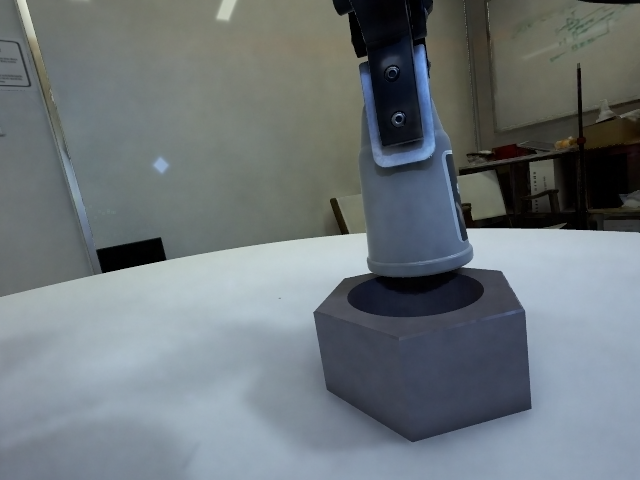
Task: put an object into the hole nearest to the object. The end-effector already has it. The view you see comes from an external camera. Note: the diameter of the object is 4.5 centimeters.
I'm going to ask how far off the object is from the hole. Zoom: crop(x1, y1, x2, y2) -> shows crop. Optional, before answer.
crop(290, 150, 520, 380)
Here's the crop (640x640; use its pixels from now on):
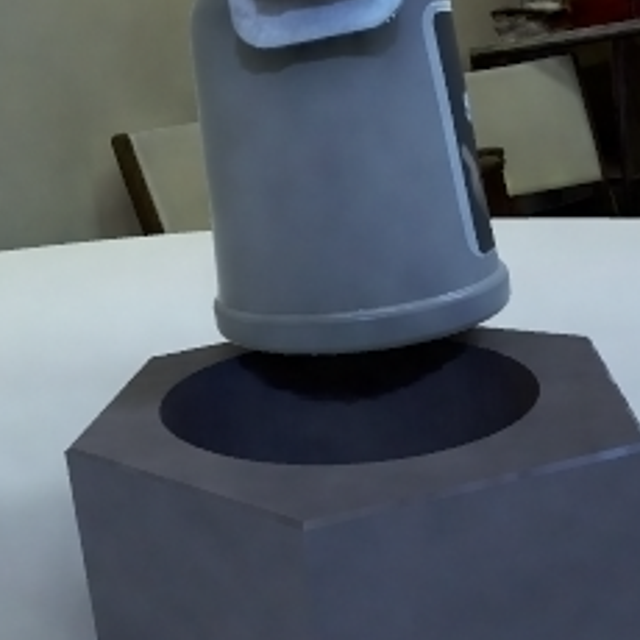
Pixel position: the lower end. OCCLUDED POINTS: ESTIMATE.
(357, 313)
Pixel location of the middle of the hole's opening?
(337, 388)
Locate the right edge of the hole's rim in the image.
(535, 375)
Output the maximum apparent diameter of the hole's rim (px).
380 px
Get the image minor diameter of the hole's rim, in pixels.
127 px
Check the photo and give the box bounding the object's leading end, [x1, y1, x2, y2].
[218, 278, 512, 357]
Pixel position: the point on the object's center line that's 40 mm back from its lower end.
(320, 64)
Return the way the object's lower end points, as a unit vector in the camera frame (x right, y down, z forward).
[0.19, 0.97, 0.14]
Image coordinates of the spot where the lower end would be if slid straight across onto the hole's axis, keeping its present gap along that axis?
(334, 358)
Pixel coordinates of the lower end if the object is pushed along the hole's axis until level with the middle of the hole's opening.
(360, 339)
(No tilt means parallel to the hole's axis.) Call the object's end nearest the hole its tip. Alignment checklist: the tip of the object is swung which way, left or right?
right
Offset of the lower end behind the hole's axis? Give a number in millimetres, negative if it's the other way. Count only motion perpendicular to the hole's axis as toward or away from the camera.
22.9
